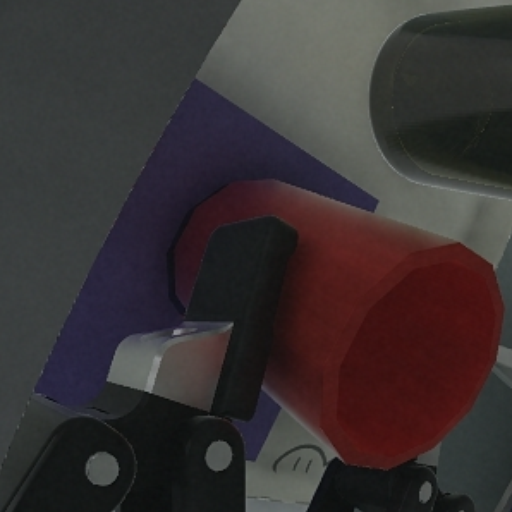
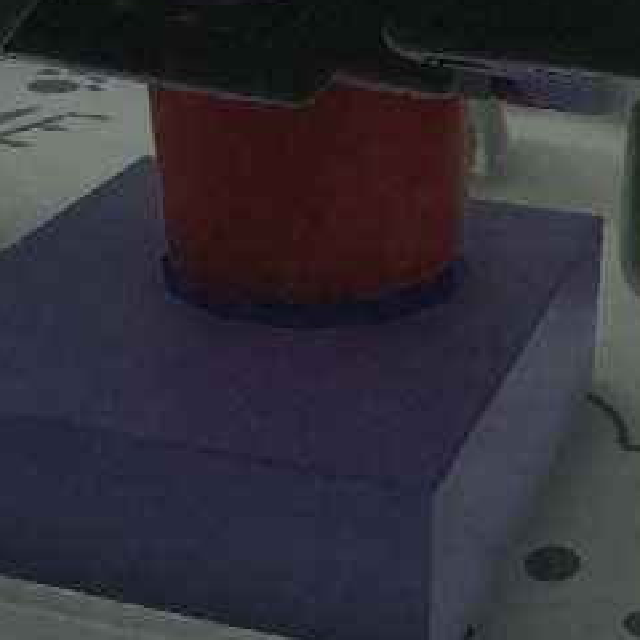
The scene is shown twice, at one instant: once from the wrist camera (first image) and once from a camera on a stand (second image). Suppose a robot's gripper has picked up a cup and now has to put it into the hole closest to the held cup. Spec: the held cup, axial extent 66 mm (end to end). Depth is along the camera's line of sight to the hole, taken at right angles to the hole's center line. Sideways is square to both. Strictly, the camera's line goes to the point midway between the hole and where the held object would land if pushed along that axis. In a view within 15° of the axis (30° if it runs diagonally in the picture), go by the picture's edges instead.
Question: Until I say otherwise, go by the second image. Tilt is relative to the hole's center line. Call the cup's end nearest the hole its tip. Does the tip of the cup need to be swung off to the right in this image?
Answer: No.

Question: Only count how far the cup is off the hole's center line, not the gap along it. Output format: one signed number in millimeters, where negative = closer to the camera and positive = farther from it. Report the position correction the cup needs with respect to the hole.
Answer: -1.9

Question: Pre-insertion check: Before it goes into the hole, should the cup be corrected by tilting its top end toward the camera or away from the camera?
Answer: Its top end should be tilted 2° away from the camera.

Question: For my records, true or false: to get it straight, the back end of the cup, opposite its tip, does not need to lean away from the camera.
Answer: False
